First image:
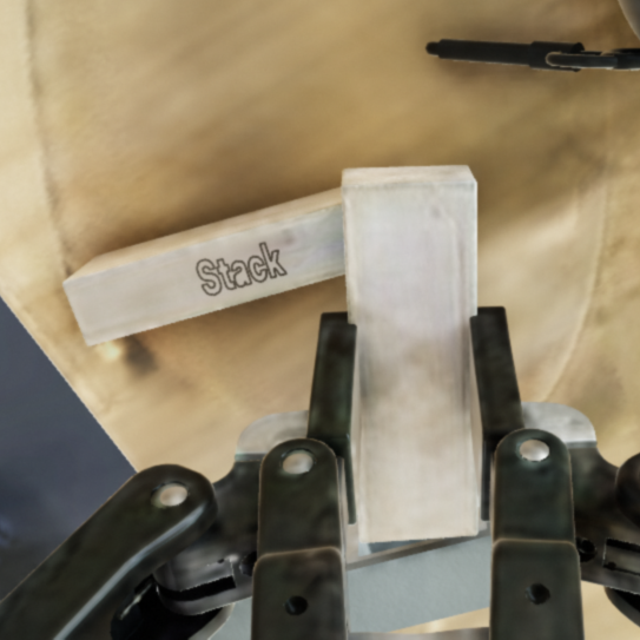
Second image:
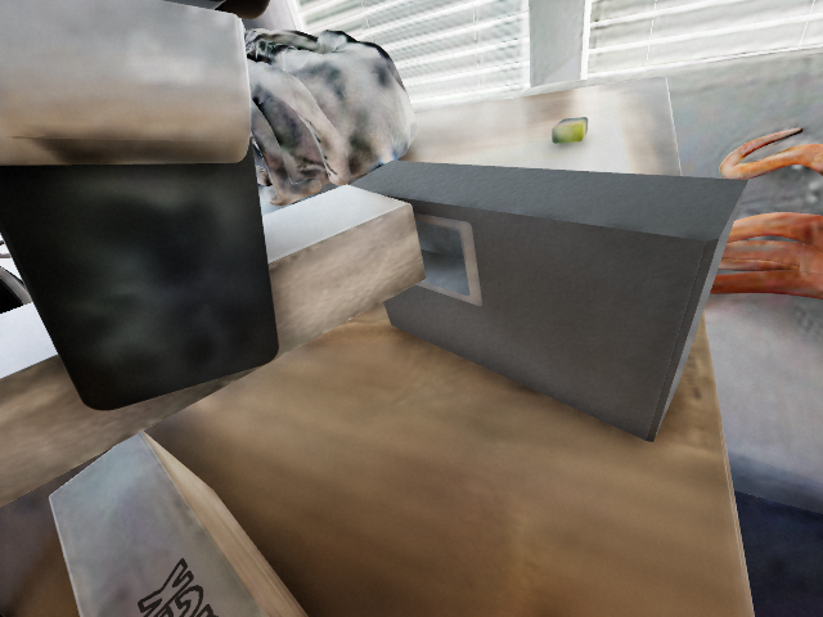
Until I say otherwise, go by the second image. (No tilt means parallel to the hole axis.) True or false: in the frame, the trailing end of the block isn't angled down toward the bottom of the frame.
True
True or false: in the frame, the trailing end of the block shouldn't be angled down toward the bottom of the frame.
False
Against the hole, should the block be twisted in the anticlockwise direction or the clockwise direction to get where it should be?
clockwise
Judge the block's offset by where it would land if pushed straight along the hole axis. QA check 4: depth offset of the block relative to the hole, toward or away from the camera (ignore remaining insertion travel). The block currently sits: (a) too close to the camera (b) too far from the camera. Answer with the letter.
a
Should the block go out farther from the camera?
Yes
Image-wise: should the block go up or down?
Down
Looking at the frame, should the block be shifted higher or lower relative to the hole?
Lower
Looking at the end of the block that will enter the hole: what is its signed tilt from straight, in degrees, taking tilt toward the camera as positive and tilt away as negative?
8.4°
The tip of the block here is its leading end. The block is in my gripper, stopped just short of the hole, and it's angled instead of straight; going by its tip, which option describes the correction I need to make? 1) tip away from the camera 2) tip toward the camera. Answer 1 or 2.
1
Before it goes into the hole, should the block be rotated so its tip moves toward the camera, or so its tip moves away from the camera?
It should be rotated so its tip moves away from the camera.
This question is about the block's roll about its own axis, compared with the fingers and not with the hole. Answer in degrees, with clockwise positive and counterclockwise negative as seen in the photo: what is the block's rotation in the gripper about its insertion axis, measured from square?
-2.8°
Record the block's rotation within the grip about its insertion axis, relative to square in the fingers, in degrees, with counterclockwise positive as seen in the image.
+2.8°
